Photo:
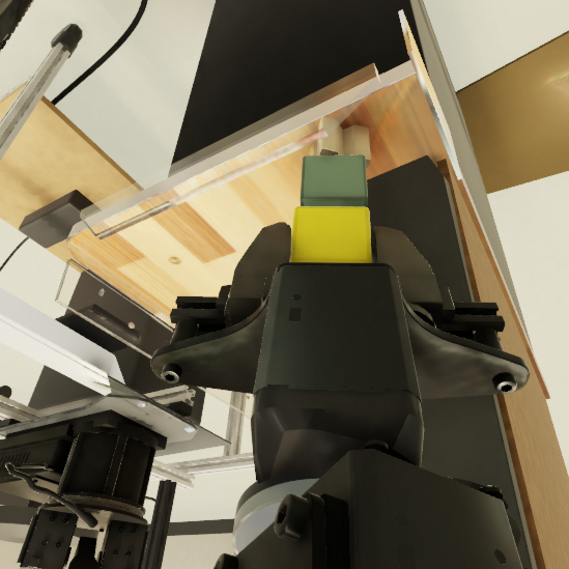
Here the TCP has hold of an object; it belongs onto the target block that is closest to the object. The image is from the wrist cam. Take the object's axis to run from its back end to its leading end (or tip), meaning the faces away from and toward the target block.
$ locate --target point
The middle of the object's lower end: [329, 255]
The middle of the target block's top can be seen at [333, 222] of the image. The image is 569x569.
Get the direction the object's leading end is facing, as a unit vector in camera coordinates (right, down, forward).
[0.07, -0.79, 0.62]
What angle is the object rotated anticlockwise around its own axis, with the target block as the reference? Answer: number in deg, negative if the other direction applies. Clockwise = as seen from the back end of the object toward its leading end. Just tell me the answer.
-1
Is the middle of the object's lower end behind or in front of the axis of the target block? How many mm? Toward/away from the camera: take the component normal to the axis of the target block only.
Behind, 0.8 mm
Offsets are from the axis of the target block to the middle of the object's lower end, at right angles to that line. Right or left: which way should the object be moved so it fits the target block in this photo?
right
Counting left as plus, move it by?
-1.6 mm
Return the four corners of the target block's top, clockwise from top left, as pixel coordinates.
[299, 198], [368, 198], [364, 244], [301, 244]
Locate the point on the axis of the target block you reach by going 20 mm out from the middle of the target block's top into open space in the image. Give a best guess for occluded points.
[333, 257]
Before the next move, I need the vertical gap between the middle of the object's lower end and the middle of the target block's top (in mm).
18.5 mm
